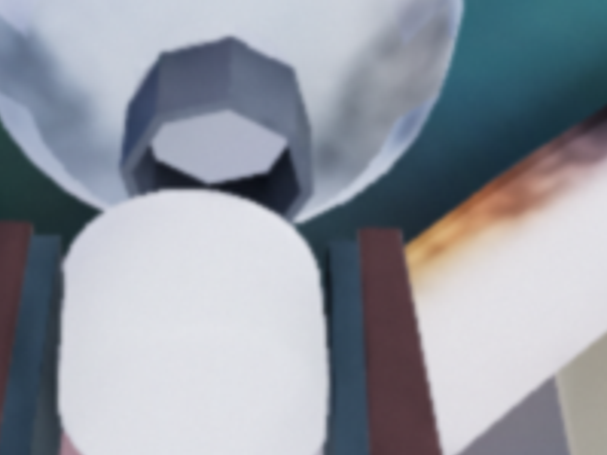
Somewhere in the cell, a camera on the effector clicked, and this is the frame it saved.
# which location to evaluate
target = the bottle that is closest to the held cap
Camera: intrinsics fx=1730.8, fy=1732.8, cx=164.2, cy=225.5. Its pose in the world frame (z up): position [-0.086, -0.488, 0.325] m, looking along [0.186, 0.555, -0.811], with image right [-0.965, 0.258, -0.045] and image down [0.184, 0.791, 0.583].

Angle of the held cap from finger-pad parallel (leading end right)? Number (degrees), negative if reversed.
-1
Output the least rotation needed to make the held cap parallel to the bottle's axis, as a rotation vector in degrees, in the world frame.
[5, -1, 0]
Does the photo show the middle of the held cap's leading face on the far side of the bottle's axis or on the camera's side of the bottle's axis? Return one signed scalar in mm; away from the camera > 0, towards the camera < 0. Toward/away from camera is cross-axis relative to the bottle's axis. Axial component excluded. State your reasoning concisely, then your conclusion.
Leading end at (191, 288), bottle at (215, 182)
Gap along the axis ≈ 24.8 mm
Pushed straight on, it lands at (197, 161)
Its miss has a component of 20.2 px towards the camera
Scale that way ≈ 6.91 px/mm
Offset = 20.2 / 6.91 = 2.9 mm
So: -2.9
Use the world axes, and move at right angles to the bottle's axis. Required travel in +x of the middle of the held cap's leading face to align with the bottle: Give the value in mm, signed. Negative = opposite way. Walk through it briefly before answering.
Move right ≈ 2.2 mm, along [-0.96, 0.28, 0.00]
Move away from the camera ≈ 2.9 mm, along [0.28, 0.96, 0.00]
x: 2.2 × -0.96 + 2.9 × 0.28 = -1.3 mm
So: -1.3
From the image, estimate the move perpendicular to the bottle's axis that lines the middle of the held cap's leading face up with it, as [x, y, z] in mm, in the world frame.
[-1.3, 3.4, 0.0]
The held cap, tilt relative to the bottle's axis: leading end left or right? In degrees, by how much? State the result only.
left, 1°
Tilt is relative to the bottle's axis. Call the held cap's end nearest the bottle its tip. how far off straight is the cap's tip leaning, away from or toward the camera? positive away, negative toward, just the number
-5°
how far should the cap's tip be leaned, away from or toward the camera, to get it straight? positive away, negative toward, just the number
+5°
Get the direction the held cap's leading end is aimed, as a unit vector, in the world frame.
[-0.02, -0.09, -1.00]
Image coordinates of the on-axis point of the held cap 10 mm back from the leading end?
(188, 354)
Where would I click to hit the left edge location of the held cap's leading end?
(61, 283)
